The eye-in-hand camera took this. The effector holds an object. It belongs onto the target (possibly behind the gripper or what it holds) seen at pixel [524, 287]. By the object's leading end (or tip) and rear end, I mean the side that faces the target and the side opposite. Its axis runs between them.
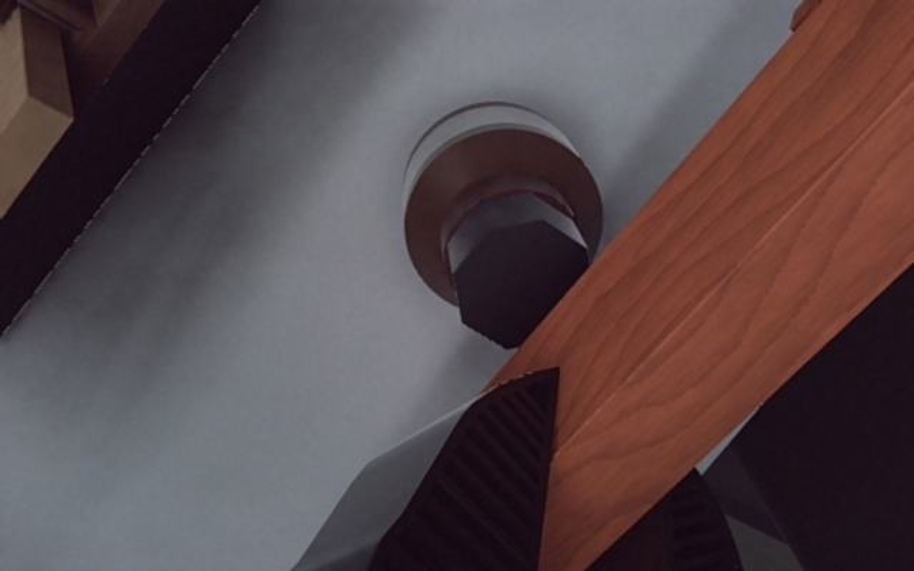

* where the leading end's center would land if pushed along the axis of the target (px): (500, 268)
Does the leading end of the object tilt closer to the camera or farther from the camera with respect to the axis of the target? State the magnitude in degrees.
closer, 9.7 degrees
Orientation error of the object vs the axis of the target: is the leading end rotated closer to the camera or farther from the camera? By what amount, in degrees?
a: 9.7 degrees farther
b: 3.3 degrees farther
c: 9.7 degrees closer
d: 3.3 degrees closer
c
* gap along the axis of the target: 32.8 mm
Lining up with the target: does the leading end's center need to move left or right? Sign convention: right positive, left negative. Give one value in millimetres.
3.8
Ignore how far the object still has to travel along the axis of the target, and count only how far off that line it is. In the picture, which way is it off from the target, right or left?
left
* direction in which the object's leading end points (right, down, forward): [-0.14, -0.55, 0.82]
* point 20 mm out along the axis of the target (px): (538, 330)
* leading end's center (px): (520, 340)
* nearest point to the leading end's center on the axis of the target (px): (549, 362)
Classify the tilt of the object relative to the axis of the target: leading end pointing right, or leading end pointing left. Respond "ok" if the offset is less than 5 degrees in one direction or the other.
ok
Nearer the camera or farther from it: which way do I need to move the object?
Farther from it.
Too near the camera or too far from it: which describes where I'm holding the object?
Too near the camera.
